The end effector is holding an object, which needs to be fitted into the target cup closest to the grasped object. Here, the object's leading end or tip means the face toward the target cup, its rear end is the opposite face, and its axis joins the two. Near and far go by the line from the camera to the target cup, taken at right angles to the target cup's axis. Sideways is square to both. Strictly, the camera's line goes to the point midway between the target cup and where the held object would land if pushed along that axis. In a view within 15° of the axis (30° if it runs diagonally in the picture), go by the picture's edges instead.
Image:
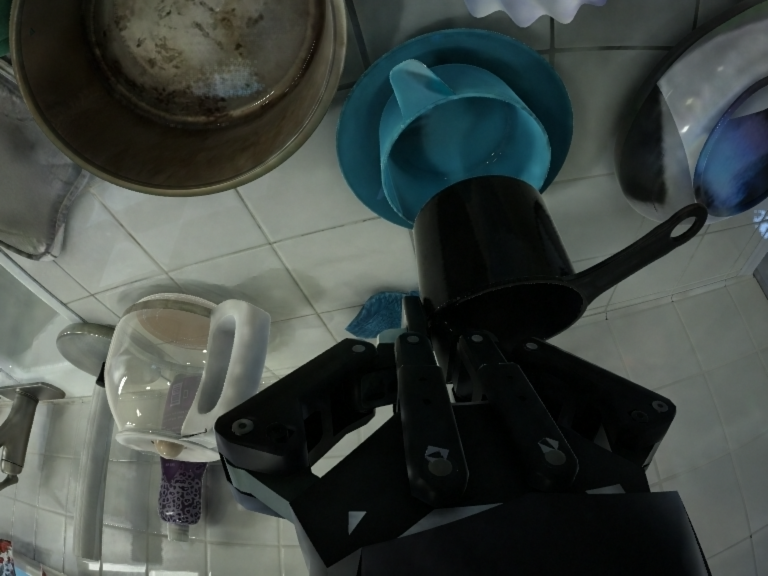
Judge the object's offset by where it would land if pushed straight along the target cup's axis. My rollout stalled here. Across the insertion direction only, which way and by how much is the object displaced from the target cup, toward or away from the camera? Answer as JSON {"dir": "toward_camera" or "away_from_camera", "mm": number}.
{"dir": "away_from_camera", "mm": 14.0}
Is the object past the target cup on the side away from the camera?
Yes
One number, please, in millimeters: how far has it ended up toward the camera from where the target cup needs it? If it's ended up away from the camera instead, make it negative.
-14.0 mm
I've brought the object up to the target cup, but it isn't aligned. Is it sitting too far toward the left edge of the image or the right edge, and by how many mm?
The left edge, 4.2 mm
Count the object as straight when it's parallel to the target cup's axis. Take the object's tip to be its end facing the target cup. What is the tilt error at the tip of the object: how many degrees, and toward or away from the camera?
5° toward the camera
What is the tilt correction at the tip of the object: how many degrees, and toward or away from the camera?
5° away from the camera
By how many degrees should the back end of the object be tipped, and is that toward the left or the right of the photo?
3°, toward the right.
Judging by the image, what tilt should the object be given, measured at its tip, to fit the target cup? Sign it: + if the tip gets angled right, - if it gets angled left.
-3°
